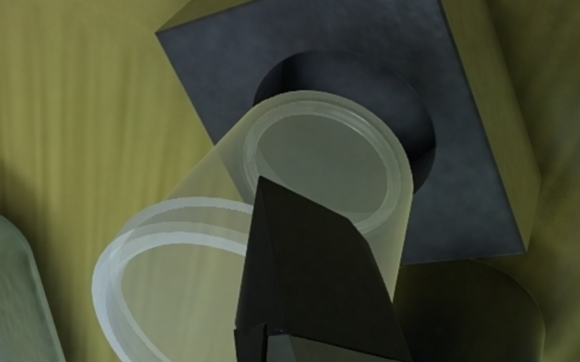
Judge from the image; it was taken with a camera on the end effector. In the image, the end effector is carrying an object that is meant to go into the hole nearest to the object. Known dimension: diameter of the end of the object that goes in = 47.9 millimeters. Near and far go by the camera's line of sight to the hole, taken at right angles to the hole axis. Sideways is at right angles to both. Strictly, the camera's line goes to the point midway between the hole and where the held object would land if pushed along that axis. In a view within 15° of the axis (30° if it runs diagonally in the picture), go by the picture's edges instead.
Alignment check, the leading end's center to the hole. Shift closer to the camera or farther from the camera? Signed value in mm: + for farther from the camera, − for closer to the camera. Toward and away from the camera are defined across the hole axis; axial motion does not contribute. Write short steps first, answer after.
Leading end at (321, 168), hole at (340, 136)
Gap along the axis ≈ 17.6 mm
Pushed straight in, it lands at (344, 130)
Its miss has a component of 7.3 px closer to the camera
Scale that way ≈ 3.19 px/mm
Offset = 7.3 / 3.19 = 2.3 mm
Final answer: 2.3
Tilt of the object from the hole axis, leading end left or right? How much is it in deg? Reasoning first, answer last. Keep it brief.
Leading end at (321, 168)
50 mm back along its center line: (243, 318)
If it were straight, that would be at (237, 314)
The difference has a component of 7.3 px right
At about 5.29 px/mm, that's 7.3 / 5.29 = 1.4 mm
Its back end leans asin(1.4 / 50) = 2° that way, so its leading end points left
Final answer: Left, 2°
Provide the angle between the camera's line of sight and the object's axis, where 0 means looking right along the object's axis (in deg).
40°
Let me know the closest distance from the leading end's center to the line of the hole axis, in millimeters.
2.3 mm
